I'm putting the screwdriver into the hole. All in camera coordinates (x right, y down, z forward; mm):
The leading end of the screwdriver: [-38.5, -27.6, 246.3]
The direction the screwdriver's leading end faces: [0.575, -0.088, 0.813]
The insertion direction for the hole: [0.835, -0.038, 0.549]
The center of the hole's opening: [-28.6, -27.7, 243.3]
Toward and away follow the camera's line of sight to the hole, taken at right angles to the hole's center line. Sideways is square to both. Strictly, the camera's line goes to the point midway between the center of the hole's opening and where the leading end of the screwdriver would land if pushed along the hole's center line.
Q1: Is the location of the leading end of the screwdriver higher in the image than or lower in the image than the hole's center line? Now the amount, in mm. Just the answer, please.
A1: 0.7 mm lower

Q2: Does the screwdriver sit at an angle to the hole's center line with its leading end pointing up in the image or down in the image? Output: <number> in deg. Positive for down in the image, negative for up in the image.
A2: -0.8

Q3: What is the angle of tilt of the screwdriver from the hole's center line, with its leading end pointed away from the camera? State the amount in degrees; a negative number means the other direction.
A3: +21.5

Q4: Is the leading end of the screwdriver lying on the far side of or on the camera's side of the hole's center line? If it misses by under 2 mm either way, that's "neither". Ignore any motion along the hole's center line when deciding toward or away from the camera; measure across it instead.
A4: Far side
